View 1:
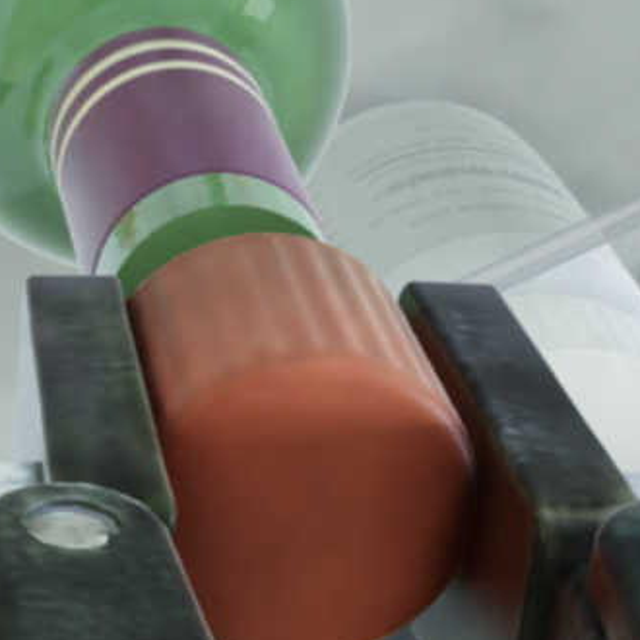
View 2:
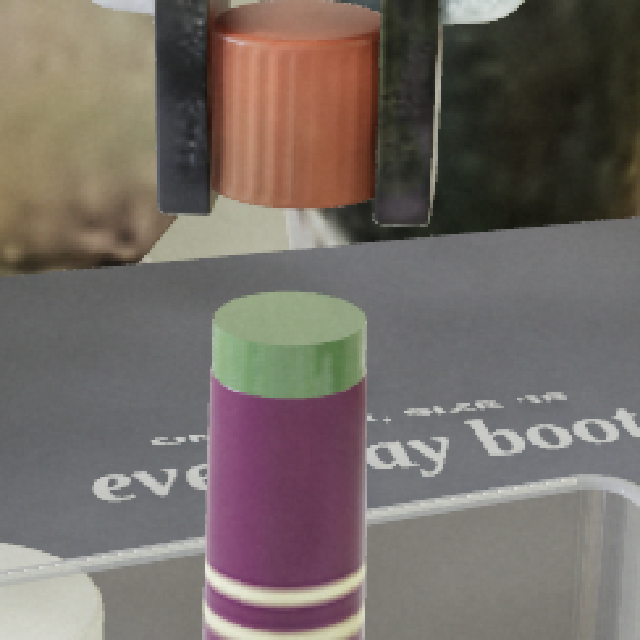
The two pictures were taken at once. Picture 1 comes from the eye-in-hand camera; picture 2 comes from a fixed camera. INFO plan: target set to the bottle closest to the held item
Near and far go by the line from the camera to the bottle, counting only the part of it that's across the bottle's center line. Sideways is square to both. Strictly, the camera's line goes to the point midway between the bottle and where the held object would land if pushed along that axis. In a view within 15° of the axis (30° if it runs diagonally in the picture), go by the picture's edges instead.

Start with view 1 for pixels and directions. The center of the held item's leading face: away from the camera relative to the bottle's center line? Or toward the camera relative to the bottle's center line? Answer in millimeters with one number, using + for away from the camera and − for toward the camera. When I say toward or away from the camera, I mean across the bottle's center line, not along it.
-4

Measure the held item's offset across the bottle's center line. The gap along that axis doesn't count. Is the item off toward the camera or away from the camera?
toward the camera

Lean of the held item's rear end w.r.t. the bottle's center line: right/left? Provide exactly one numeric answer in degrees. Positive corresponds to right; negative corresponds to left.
0

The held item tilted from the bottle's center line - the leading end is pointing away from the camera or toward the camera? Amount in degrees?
0 deg
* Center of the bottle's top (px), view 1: [224, 320]
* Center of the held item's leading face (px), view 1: [253, 379]
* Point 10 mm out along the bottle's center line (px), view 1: [243, 370]
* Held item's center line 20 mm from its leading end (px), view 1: [300, 508]
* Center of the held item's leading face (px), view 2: [298, 182]
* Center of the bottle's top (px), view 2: [290, 317]
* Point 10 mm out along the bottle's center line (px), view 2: [291, 247]
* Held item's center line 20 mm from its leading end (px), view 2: [301, 33]
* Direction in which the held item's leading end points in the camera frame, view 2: [-0.02, 0.94, 0.34]
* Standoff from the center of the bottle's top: 20 mm
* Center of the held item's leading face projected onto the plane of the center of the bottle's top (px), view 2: [295, 328]
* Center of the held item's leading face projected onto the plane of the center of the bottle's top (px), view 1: [215, 275]

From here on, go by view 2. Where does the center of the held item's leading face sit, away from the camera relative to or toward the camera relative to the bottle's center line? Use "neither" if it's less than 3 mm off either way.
Toward

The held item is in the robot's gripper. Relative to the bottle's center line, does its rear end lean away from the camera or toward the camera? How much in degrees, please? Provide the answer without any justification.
0 deg
